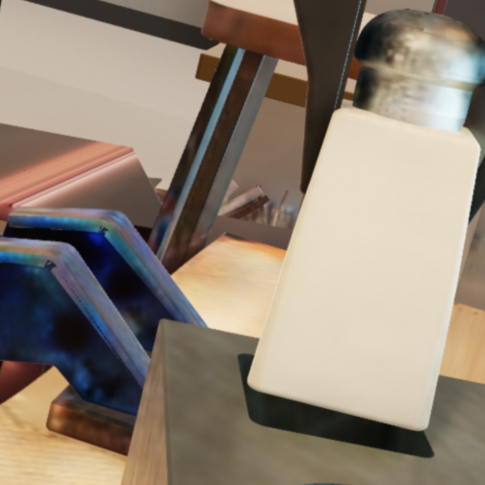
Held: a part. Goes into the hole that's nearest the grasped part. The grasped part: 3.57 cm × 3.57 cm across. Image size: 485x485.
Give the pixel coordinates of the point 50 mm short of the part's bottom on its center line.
[398, 147]
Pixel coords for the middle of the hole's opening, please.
[331, 402]
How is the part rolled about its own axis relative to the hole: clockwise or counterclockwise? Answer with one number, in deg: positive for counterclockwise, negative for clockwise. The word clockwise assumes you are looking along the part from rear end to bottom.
-11
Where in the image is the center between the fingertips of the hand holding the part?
[377, 191]
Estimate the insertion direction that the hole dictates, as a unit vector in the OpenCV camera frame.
[-0.22, 0.93, 0.30]
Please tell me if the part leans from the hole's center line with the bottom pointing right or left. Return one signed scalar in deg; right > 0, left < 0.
1
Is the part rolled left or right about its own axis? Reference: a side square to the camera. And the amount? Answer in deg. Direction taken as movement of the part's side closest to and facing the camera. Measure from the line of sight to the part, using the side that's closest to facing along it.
Right, 3°
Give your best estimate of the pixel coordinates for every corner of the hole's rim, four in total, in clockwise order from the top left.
[236, 351], [401, 384], [437, 460], [250, 423]
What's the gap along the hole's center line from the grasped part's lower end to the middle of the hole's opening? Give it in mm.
4.3 mm
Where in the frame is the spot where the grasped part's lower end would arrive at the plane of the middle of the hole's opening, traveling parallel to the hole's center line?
[332, 404]
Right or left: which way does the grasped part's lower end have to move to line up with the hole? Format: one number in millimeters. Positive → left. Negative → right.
0.3
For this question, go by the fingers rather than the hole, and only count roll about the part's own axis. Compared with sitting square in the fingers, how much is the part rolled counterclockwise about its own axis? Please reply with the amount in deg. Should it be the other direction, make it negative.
-8
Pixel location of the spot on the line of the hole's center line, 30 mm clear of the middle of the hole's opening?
[369, 266]
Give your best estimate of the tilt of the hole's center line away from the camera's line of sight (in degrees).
69°
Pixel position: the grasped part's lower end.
[337, 385]
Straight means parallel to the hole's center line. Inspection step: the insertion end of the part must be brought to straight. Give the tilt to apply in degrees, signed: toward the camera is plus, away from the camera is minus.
-4°
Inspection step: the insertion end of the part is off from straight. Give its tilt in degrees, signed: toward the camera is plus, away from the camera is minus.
4°
